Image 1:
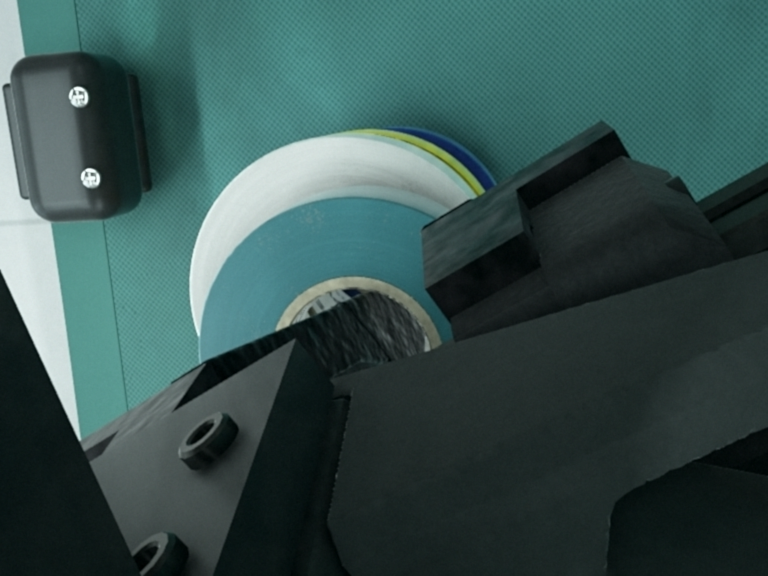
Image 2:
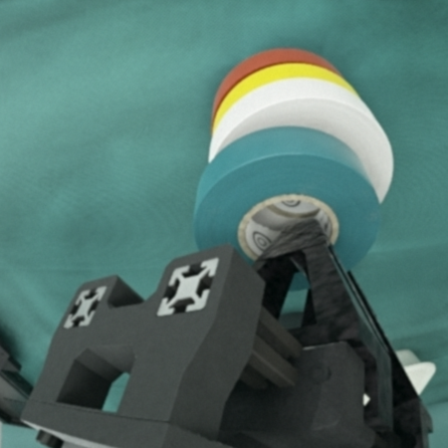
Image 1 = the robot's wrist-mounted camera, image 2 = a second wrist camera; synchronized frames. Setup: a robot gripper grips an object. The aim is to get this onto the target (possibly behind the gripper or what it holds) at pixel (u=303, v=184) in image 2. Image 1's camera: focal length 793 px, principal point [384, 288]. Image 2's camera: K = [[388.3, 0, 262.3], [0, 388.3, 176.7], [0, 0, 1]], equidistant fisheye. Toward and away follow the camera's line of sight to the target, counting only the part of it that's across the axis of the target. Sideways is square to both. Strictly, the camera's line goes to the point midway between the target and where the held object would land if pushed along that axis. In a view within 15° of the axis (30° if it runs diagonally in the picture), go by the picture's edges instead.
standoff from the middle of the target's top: 3.3 mm
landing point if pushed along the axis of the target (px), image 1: [371, 330]
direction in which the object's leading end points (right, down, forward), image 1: [0.13, -0.25, 0.96]
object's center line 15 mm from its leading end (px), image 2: [287, 227]
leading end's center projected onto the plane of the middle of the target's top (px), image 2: [283, 197]
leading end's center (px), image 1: [369, 334]
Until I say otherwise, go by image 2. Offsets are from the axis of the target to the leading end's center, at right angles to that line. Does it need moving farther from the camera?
No.
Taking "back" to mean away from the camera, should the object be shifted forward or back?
forward
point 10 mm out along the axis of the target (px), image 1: [336, 309]
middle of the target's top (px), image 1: [344, 299]
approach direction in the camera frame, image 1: [0.12, -0.22, 0.97]
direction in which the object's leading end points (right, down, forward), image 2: [-0.04, -0.58, 0.81]
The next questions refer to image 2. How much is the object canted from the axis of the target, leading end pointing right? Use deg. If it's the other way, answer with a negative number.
+1
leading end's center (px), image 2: [284, 202]
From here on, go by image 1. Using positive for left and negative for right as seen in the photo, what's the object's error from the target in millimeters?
-9.6 mm
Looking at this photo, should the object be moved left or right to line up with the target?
It should be moved left.
